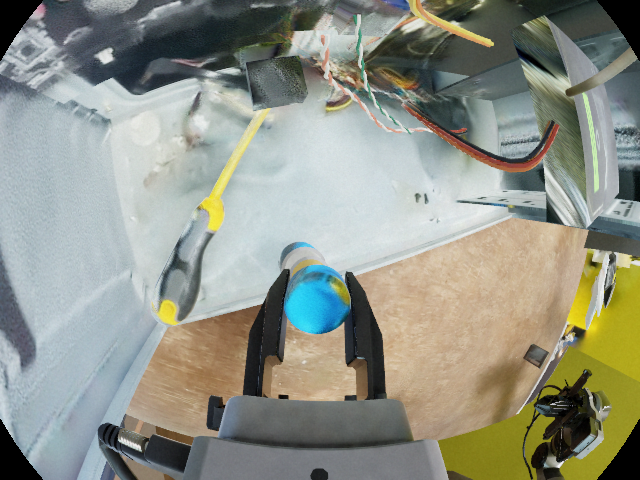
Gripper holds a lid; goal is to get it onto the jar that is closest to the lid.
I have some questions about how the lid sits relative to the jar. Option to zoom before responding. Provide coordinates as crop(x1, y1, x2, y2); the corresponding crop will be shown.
crop(260, 230, 370, 340)
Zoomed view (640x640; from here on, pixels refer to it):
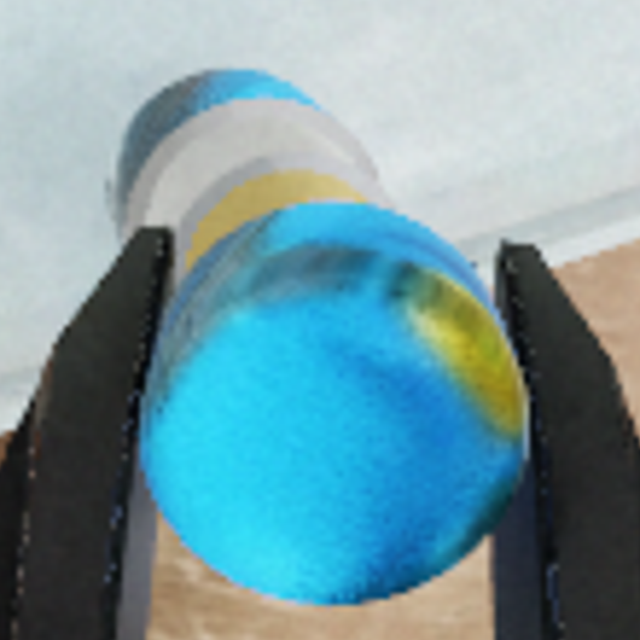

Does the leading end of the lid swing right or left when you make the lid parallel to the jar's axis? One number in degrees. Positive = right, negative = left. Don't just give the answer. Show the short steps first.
Leading end at [331, 366]
10 mm back along its center line: [333, 407]
If it were straight, that would be at [359, 406]
The difference has a component of 25.6 px left
At about 10.94 px/mm, that's 25.6 / 10.94 = 2.3 mm
Its tail end leans asin(2.3 / 10) = 13° that way, so its leading end points right
Answer: -13

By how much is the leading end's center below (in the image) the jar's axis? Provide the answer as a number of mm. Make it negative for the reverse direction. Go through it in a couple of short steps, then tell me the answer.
Leading end at [331, 366], jar at [290, 273]
Gap along the axis ≈ 19.7 mm
Pushed straight on, it lands at [285, 299]
Its miss has a component of 25.7 px down in the image
Scale that way ≈ 8.78 px/mm
Offset = 25.7 / 8.78 = 2.9 mm
Answer: +2.9
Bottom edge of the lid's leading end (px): [332, 520]
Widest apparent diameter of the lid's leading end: 348 px
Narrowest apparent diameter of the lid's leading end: 319 px
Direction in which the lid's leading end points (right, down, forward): [-0.03, -0.17, 0.98]
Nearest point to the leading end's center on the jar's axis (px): [337, 337]
